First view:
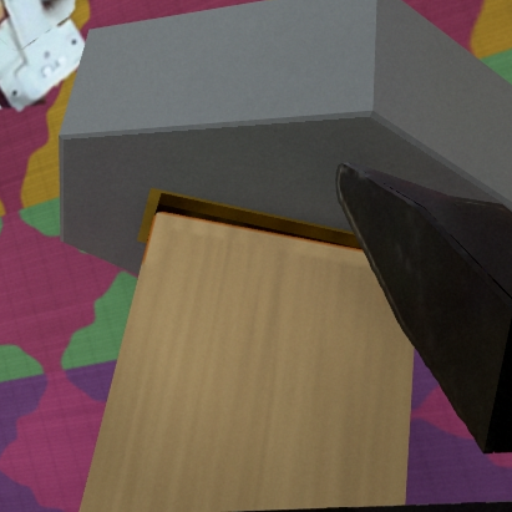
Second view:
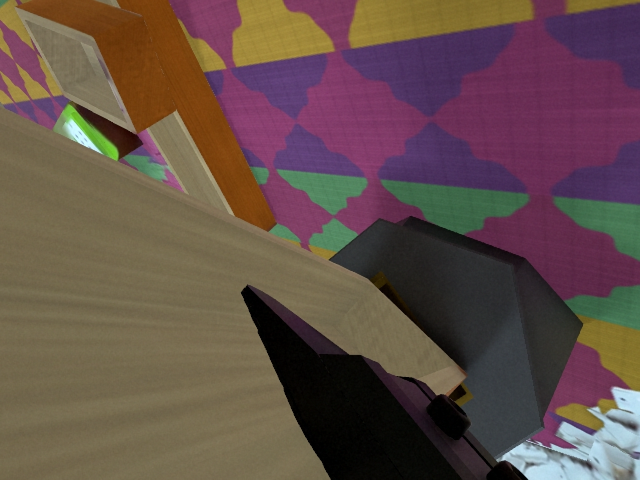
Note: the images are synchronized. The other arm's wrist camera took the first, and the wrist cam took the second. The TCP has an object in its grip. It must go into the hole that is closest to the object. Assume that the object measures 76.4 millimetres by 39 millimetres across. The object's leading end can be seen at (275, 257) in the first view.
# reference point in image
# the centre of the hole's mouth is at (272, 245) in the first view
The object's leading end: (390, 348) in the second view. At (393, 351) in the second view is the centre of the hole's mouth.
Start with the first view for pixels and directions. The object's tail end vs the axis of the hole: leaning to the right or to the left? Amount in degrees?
left, 3 deg
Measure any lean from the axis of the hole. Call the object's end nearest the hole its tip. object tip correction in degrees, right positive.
-3
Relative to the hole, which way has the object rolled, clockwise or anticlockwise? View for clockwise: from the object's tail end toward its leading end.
anticlockwise
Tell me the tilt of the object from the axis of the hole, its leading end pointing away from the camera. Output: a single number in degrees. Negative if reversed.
0
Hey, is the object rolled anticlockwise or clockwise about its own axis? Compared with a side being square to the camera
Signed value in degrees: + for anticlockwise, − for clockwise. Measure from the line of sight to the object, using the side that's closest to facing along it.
-2
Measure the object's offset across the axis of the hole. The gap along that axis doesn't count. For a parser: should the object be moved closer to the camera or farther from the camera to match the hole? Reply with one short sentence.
It should be moved closer to the camera.
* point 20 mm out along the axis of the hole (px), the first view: (266, 305)
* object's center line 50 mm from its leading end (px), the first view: (249, 418)
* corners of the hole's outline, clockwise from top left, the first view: (161, 192), (424, 250), (369, 291), (146, 241)
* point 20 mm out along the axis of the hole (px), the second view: (382, 351)
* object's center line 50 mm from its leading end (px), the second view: (364, 349)
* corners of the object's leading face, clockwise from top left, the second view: (367, 278), (468, 374), (417, 427), (324, 325)
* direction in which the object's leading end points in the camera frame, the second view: [0.39, 0.22, 0.89]
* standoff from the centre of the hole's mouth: 3.6 mm
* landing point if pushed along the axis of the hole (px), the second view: (392, 348)
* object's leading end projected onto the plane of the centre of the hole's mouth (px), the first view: (276, 247)
